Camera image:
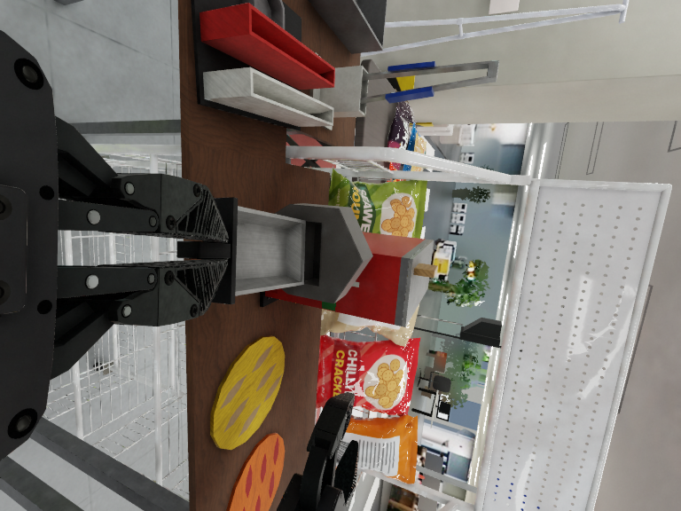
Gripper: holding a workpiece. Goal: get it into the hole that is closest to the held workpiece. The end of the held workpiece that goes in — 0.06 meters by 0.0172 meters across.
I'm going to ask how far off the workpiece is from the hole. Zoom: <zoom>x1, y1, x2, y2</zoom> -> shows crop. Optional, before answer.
<zoom>150, 170, 340, 360</zoom>
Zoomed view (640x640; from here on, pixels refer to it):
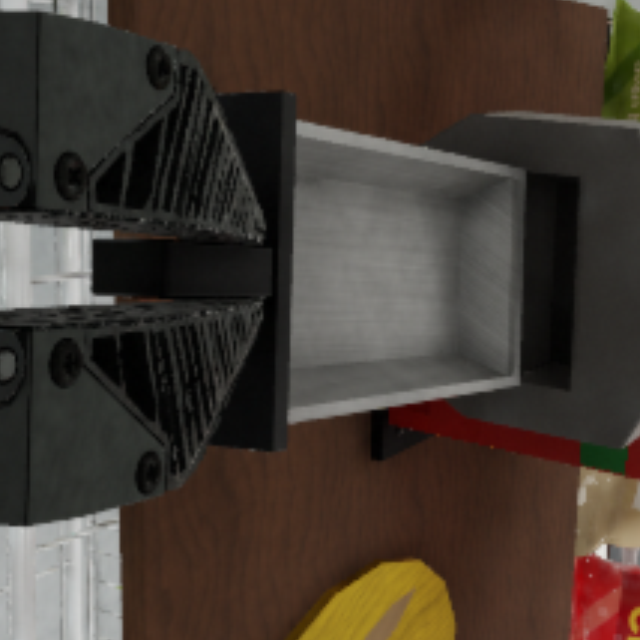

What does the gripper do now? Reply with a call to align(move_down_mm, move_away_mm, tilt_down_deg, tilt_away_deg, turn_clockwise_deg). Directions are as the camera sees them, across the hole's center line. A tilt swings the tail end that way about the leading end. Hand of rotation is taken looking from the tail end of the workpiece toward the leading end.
align(5.7, -7.8, 9, 4, 6)
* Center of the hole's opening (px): (544, 282)
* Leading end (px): (496, 276)
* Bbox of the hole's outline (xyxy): [511, 170, 579, 391]
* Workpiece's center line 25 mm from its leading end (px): (446, 275)
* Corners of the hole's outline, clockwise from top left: (519, 170), (579, 177), (570, 391), (511, 380)
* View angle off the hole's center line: 30°
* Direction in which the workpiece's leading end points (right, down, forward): [0.38, 0.00, 0.92]
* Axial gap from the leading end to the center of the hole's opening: 11.3 mm
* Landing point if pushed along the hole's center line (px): (516, 270)
